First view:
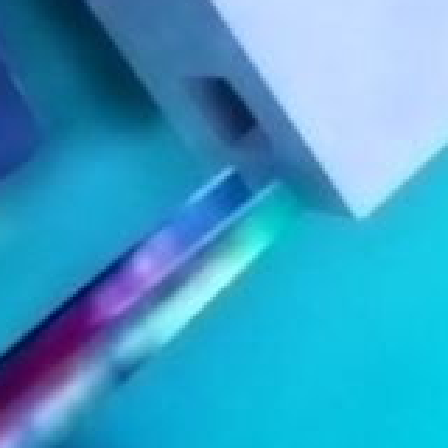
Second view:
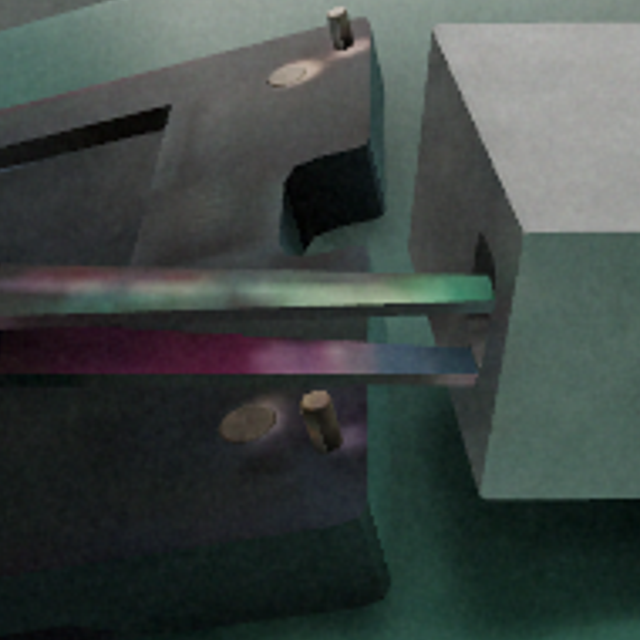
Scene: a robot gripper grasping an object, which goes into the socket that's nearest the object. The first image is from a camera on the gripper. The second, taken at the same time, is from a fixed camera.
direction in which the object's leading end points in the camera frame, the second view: [1.00, 0.00, 0.03]
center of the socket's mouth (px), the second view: (480, 298)
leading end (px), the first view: (265, 187)

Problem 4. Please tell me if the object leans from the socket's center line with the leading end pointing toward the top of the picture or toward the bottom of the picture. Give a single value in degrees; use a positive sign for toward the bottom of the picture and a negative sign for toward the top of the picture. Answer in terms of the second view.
1
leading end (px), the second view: (482, 331)
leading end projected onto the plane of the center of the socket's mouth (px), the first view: (275, 179)
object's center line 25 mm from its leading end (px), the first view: (36, 396)
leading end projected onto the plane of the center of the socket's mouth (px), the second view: (496, 331)

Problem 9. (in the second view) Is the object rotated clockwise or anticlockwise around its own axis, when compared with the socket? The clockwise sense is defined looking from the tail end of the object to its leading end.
clockwise
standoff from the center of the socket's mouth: 1 mm

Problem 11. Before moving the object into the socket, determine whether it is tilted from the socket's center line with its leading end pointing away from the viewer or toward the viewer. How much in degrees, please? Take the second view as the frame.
away, 1°

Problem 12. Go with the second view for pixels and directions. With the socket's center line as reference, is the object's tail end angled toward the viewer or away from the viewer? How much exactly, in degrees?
toward, 1°
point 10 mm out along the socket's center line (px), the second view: (357, 299)
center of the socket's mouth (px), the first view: (226, 114)
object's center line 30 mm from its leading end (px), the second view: (92, 328)
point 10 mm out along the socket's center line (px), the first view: (133, 196)
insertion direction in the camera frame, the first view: [0.74, -0.66, 0.09]

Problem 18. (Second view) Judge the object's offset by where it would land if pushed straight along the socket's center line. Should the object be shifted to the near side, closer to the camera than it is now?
No

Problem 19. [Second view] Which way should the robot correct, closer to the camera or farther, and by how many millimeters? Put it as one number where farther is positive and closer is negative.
+6 mm
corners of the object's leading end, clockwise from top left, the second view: (488, 274), (496, 300), (477, 385), (470, 359)

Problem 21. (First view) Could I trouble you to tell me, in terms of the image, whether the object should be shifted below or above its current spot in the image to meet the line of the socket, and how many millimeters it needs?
Above, 6 mm
